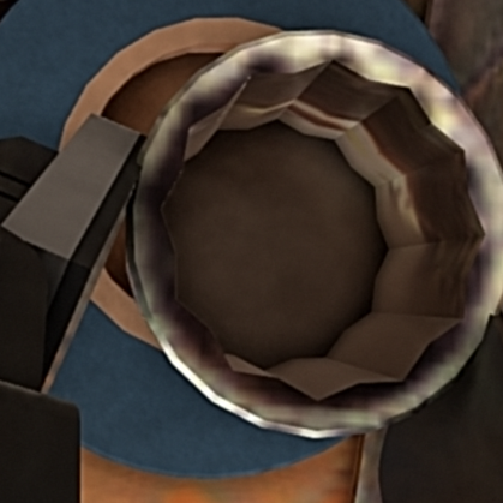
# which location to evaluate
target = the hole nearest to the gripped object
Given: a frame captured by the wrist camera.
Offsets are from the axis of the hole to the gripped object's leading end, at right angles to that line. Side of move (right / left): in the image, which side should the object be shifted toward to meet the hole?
Left

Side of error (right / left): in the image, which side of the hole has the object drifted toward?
Right

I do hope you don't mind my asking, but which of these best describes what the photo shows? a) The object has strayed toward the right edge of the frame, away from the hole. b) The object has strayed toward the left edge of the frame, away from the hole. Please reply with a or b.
a

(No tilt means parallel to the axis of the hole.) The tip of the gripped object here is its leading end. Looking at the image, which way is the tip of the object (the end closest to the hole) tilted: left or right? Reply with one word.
right

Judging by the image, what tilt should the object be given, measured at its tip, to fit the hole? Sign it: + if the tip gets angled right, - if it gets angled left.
-3°

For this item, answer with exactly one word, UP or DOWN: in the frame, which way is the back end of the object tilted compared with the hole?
UP

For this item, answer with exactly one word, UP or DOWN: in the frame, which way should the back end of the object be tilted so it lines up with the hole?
DOWN

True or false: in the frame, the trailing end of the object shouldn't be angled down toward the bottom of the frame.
False

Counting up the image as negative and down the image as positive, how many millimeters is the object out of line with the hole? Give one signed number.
+7.2 mm

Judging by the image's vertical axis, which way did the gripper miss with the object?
Down
